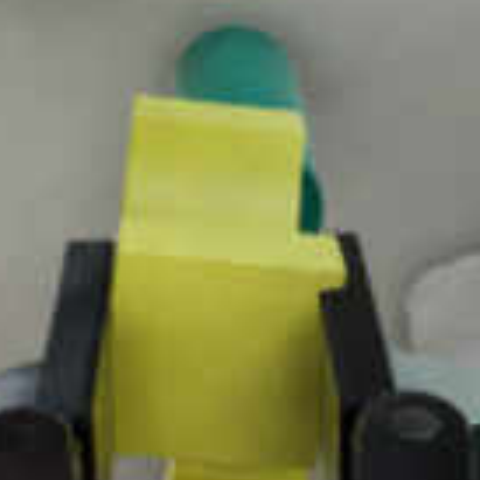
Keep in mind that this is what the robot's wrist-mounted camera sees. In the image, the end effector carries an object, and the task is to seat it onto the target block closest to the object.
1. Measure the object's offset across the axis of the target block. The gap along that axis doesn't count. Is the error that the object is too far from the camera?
No

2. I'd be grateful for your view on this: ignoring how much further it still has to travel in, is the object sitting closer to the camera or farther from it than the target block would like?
closer

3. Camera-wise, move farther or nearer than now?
Farther

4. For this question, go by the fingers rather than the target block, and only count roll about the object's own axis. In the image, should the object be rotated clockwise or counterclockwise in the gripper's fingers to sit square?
counterclockwise

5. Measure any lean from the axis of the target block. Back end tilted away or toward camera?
toward

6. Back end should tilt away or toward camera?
away

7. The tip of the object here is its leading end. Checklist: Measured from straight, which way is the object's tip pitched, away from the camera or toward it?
The tip is pitched 5.4° away from the camera.

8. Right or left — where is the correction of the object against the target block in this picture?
Right

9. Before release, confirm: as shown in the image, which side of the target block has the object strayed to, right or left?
Left
